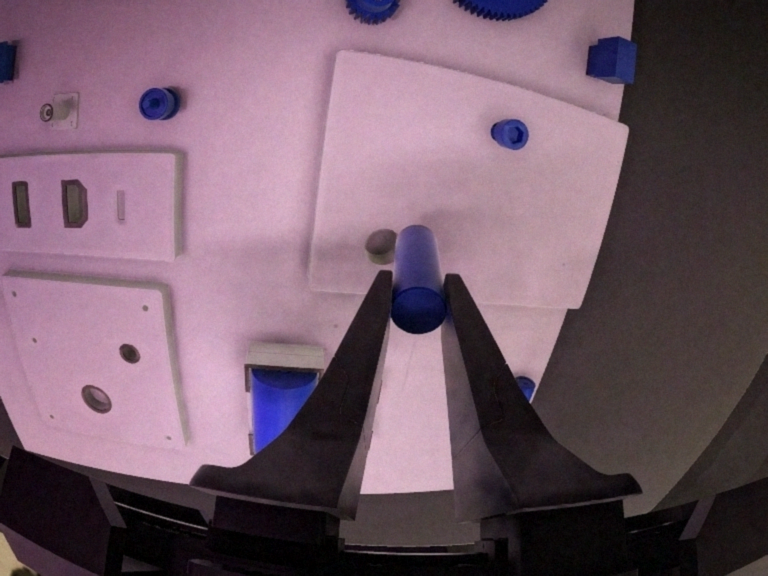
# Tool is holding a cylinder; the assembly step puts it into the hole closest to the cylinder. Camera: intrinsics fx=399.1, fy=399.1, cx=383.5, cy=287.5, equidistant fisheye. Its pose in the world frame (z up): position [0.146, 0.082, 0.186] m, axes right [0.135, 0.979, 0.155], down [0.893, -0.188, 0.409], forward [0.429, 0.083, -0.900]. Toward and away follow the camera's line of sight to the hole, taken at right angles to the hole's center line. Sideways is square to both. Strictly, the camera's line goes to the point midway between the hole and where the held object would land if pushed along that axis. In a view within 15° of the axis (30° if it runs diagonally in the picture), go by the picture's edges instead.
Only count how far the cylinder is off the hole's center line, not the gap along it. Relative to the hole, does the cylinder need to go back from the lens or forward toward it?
Back from the lens, 1.6 mm.

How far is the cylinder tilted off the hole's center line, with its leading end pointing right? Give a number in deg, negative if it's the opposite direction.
13

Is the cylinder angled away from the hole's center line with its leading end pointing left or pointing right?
Right

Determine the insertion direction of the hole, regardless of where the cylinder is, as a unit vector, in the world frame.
[0.00, 0.00, -1.00]

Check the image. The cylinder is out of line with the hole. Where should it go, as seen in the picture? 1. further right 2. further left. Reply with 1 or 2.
2

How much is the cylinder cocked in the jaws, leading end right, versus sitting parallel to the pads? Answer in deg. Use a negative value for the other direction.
2

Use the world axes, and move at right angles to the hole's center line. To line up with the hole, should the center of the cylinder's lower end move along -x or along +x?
+x

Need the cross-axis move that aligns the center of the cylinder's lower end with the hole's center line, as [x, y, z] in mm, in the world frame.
[6.3, -11.0, 0.0]

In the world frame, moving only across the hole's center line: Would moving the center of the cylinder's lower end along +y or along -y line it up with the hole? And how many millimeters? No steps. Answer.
-y, 11.0 mm

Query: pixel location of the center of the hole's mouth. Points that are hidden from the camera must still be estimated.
(383, 247)

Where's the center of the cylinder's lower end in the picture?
(416, 243)

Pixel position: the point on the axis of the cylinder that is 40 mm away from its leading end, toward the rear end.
(417, 294)

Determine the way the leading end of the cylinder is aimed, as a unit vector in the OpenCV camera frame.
[0.07, -0.49, 0.87]

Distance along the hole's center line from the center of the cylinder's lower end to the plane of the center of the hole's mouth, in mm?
20.0 mm

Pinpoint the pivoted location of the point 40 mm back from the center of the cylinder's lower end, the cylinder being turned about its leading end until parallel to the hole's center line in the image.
(446, 284)

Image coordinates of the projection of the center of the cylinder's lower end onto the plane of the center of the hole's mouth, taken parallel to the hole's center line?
(406, 229)

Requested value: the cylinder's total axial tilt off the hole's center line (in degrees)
14°
